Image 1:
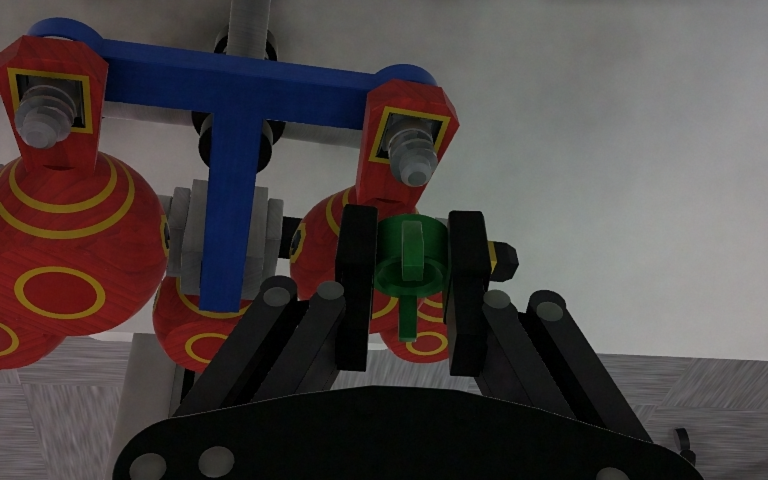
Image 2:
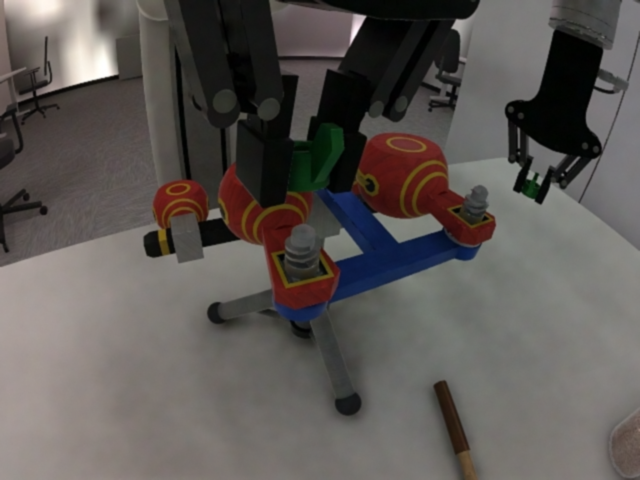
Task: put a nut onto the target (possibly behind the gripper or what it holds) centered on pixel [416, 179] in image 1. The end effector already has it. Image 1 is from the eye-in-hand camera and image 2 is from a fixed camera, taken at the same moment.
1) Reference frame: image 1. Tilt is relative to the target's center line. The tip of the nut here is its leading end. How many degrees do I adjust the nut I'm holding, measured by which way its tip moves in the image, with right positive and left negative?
-6°
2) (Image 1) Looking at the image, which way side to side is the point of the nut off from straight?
Right
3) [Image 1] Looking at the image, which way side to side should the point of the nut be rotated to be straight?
Left
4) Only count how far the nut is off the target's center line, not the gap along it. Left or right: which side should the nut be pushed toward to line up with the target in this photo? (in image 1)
right
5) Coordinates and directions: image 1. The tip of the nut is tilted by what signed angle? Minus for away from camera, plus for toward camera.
+10°
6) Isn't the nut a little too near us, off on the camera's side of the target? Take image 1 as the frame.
No
